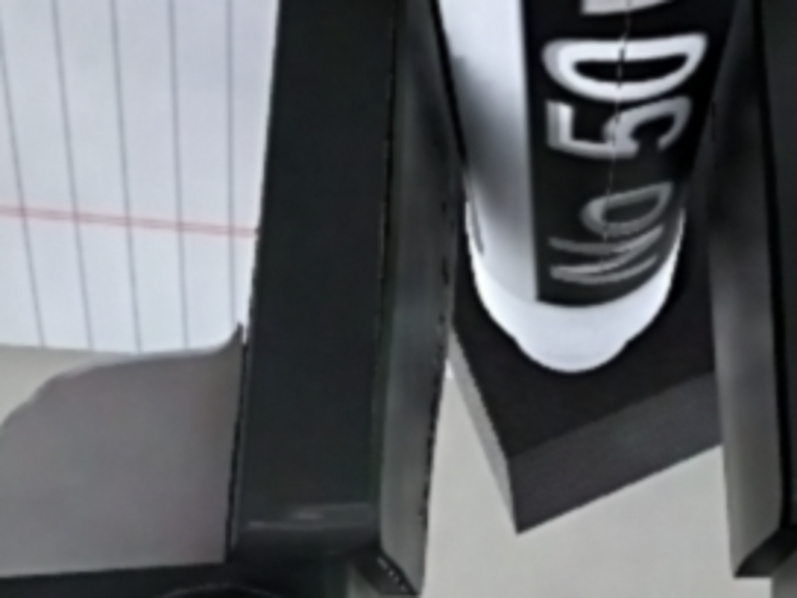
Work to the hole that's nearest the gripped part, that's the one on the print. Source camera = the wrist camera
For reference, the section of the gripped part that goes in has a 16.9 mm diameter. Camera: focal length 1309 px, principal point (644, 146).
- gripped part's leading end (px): (572, 308)
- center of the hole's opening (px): (605, 244)
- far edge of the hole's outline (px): (610, 162)
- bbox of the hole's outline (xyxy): [513, 162, 697, 332]
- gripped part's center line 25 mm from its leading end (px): (575, 201)

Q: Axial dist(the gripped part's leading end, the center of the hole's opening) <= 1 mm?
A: no
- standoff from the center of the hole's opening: 9.0 mm
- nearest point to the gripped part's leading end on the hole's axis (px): (608, 209)
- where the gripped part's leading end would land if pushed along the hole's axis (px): (571, 339)

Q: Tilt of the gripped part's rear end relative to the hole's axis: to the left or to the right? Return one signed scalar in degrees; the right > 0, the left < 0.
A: 0

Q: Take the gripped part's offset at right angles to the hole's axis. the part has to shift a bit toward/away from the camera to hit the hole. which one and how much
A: away, 10.4 mm
